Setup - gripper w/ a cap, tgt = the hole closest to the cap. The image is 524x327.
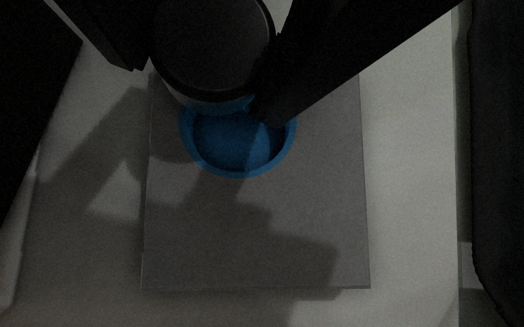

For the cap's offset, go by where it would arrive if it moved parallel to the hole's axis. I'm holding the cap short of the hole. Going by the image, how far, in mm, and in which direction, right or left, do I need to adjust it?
4.3 mm, right

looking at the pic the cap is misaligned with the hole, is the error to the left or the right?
to the left

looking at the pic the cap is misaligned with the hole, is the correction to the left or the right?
to the right

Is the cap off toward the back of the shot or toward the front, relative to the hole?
Toward the back

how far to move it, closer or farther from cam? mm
closer, 17.9 mm

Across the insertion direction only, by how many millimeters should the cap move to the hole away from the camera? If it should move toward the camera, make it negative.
-17.9 mm

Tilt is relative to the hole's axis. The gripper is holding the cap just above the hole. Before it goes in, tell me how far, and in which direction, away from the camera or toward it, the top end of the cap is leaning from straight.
10 degrees, toward the camera

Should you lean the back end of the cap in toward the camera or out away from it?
away

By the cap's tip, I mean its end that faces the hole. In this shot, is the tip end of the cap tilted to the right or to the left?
It's tilted to the left.

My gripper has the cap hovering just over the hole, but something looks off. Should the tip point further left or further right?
Further right.

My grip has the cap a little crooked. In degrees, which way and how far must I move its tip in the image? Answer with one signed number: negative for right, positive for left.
-4°
